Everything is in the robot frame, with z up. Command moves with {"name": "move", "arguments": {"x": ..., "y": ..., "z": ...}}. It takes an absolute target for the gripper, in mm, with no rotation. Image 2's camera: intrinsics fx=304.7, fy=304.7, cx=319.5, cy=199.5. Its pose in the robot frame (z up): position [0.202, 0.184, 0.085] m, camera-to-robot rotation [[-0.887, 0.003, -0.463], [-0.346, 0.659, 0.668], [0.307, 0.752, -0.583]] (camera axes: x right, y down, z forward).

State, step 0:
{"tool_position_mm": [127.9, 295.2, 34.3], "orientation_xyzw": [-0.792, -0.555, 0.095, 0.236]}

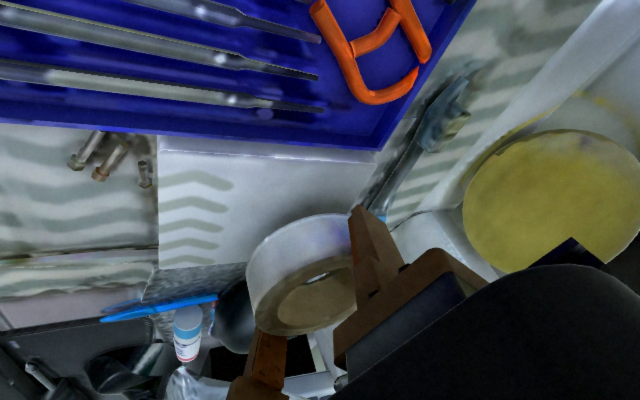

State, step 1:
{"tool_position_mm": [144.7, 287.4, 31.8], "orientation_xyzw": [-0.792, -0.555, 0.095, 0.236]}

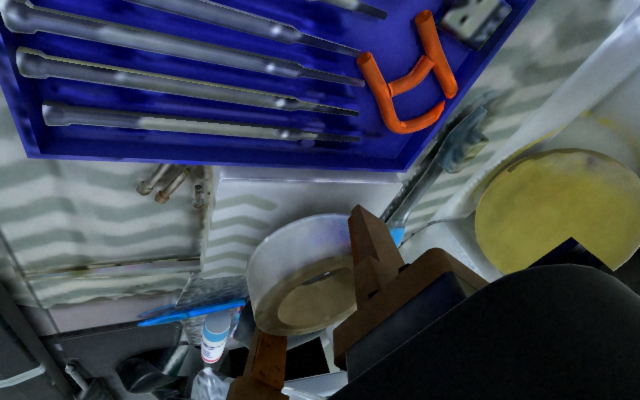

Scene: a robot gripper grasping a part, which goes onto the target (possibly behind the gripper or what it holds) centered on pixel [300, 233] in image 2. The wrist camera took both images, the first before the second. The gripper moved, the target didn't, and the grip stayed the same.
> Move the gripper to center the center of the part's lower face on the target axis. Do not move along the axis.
{"name": "move", "arguments": {"x": 146.3, "y": 285.3, "z": 31.8}}
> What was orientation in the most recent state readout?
[-0.792, -0.555, 0.095, 0.236]
